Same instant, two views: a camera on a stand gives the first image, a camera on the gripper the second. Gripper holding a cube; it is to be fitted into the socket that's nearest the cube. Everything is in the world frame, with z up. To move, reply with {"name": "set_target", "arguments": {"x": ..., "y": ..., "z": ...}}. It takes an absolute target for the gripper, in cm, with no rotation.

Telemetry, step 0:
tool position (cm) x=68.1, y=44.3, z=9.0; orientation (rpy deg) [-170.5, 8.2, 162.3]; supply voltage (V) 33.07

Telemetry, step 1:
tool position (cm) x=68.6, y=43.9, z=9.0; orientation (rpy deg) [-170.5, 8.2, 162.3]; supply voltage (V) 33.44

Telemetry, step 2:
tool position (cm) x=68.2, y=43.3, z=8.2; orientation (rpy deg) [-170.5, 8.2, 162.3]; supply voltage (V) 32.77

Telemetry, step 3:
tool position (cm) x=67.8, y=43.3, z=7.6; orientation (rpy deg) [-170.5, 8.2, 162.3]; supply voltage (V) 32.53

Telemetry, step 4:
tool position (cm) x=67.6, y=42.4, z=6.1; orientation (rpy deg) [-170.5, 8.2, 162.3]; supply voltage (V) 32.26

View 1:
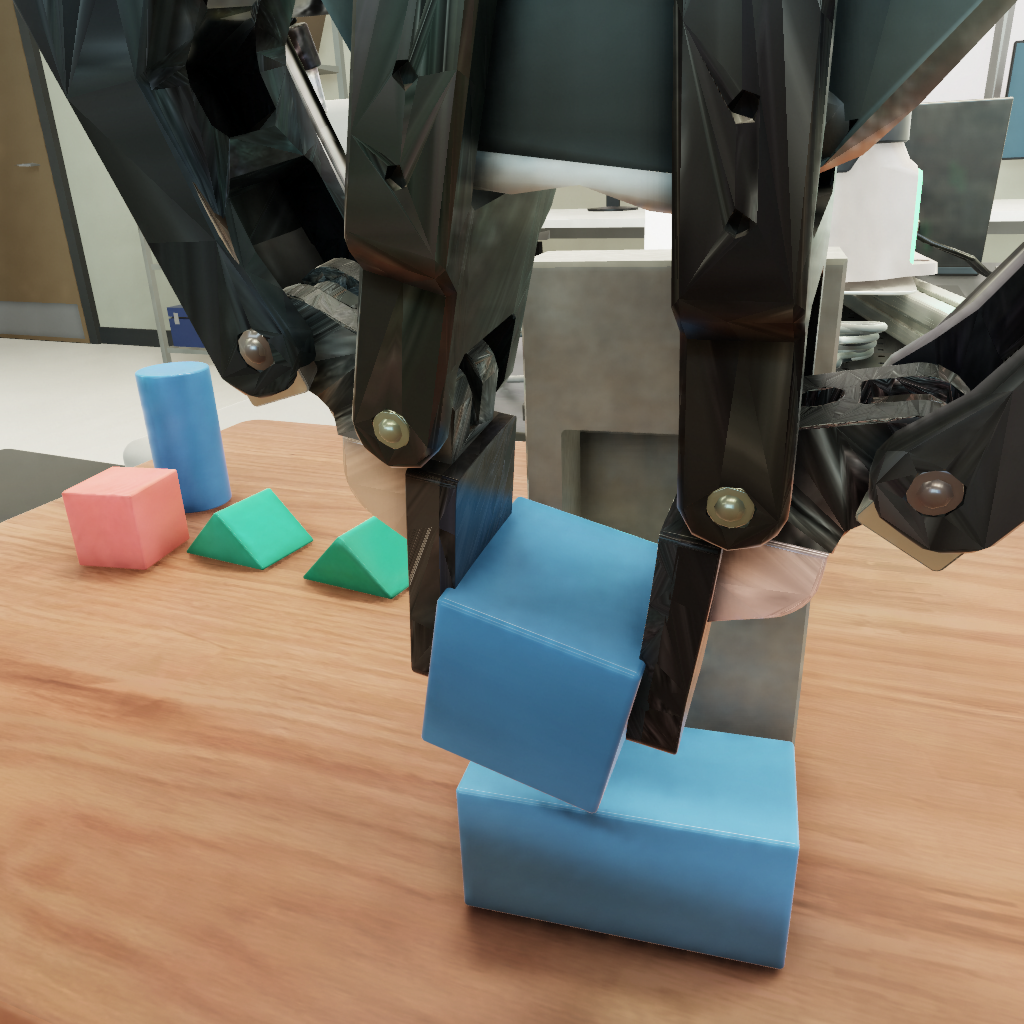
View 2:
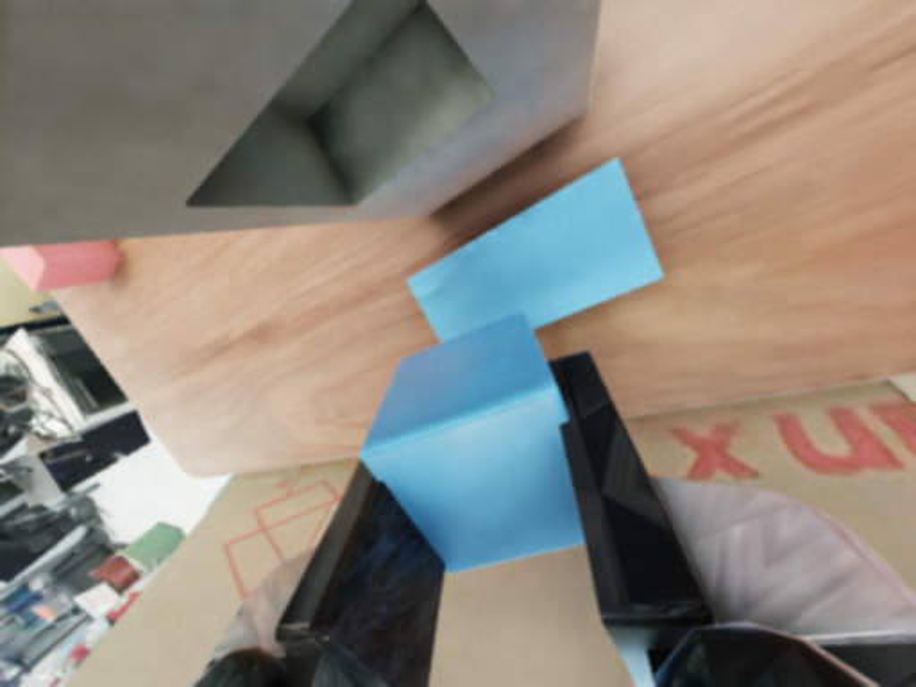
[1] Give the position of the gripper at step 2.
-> x=68.2, y=43.3, z=8.2

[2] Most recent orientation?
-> [-170.5, 8.2, 162.3]

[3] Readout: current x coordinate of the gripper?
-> 67.6
